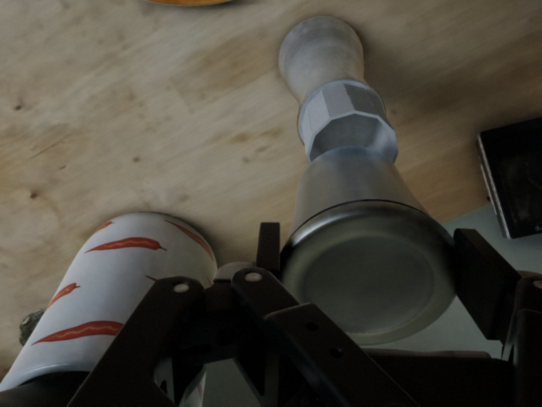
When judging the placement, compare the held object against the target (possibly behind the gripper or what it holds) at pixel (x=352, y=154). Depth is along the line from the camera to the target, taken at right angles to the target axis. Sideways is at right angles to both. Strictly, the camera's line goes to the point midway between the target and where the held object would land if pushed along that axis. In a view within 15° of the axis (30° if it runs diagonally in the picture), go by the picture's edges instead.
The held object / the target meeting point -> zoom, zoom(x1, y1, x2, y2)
zoom(190, 0, 520, 330)
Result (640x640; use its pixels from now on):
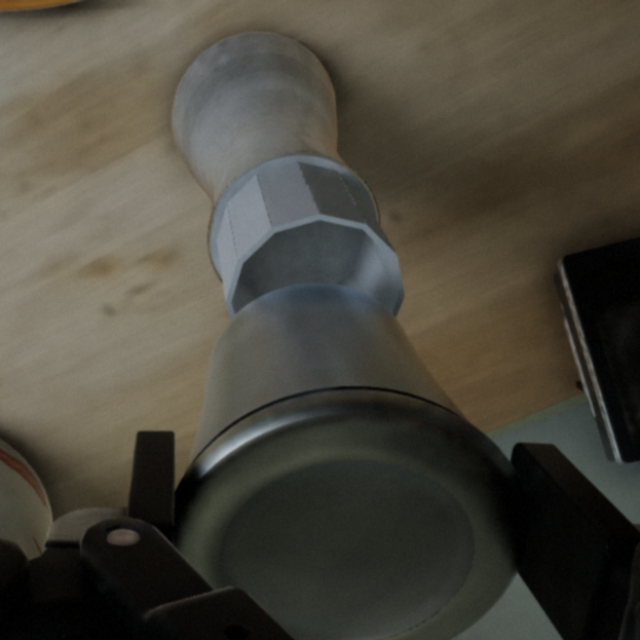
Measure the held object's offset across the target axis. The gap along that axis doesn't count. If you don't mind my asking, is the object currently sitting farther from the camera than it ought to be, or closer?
farther
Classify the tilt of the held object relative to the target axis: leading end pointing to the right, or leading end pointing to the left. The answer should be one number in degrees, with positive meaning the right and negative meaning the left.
3
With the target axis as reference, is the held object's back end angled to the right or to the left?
Left
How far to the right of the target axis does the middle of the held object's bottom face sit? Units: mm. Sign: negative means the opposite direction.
-7
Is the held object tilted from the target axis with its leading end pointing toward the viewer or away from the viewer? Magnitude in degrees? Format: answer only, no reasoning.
Toward, 1 degree
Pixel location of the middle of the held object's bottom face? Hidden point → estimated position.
[308, 373]
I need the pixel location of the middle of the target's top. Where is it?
[315, 299]
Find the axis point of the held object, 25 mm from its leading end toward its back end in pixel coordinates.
[320, 434]
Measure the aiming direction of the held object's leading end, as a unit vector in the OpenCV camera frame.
[0.04, -0.55, 0.84]
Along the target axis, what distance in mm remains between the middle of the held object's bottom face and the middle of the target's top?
10 mm
